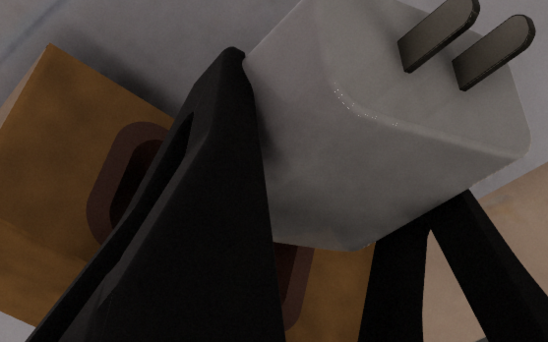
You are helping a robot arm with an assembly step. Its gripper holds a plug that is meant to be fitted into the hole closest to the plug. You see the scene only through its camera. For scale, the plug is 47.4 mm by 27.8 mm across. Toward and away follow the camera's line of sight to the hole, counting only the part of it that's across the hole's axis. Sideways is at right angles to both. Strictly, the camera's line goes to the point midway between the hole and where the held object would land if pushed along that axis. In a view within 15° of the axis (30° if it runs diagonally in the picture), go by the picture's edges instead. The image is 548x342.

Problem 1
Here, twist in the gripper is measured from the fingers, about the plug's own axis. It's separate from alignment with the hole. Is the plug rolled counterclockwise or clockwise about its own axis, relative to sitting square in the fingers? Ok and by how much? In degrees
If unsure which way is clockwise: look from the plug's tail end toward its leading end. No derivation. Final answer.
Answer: Counterclockwise, 13.4°
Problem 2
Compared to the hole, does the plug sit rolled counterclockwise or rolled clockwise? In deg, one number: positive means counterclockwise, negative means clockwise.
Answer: 20.3
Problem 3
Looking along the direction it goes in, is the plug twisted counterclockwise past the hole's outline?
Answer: Yes.
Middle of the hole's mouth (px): (211,227)
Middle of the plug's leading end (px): (274,187)
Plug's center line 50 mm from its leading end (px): (438,63)
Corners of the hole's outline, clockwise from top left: (143,126), (303,222), (278,327), (98,233)
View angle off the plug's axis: 43.9°
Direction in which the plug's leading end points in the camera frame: [-0.55, 0.46, 0.70]
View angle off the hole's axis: 36.3°
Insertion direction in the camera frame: [-0.58, 0.38, 0.72]
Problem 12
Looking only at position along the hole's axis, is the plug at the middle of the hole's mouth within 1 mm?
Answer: No
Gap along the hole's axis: 26.8 mm
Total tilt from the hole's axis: 5.0°
